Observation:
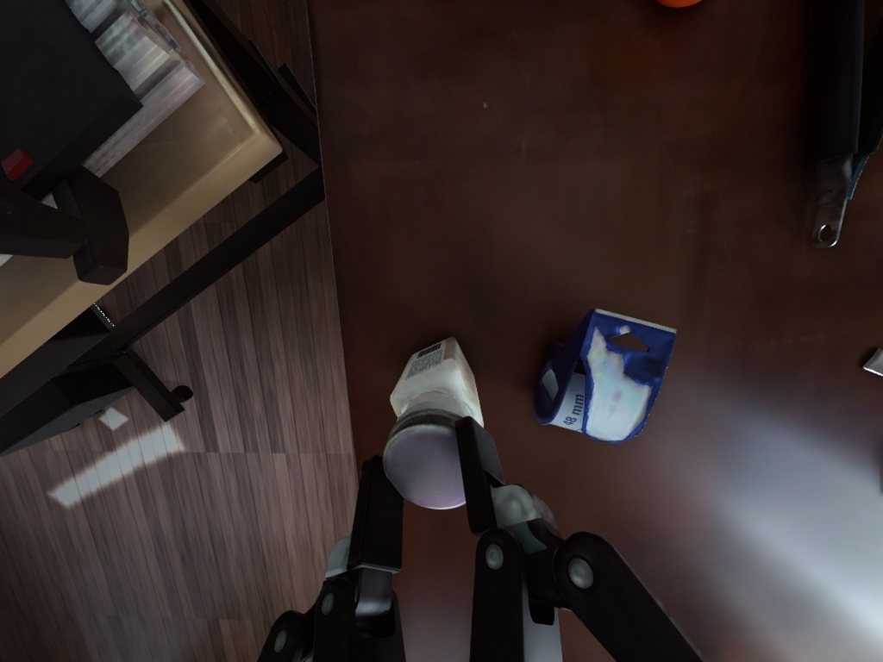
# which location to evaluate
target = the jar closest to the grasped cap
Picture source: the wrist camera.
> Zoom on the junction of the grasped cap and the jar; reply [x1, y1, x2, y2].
[360, 380, 520, 540]
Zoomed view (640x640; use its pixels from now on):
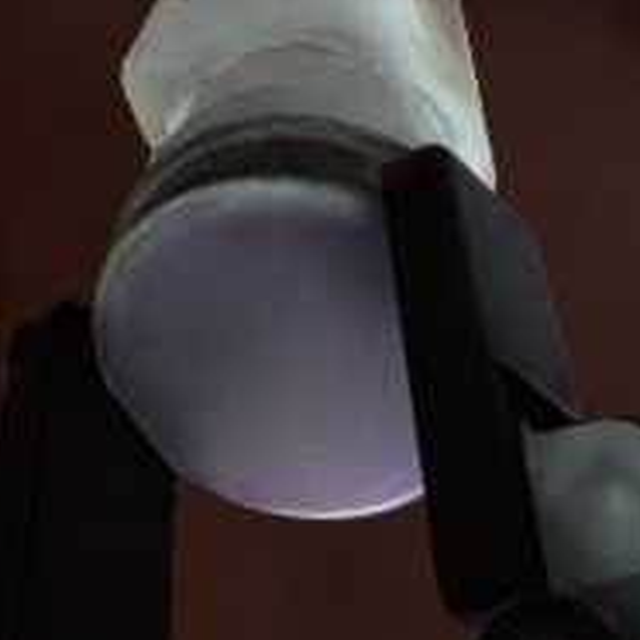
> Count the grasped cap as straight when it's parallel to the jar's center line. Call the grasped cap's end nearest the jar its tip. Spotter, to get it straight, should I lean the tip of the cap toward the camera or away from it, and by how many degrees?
Away from the camera, 6.9°
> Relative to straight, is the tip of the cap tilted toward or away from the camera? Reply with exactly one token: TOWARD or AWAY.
TOWARD
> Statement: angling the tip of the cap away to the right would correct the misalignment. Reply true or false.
false
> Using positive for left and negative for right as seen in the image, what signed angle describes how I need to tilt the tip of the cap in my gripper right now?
5.5°
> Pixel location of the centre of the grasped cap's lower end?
[308, 286]
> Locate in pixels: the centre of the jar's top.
[295, 234]
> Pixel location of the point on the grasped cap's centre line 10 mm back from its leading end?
[292, 357]
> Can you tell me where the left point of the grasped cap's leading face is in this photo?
[114, 249]
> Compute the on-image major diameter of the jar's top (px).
323
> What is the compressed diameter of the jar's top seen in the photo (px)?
291
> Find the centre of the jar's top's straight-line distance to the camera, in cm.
14.0 cm
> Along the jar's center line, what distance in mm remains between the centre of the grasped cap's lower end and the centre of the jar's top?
9 mm
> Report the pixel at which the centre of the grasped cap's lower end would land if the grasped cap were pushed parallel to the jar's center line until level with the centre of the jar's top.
[313, 238]
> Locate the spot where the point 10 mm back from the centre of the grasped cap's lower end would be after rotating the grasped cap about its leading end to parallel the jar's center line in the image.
[302, 349]
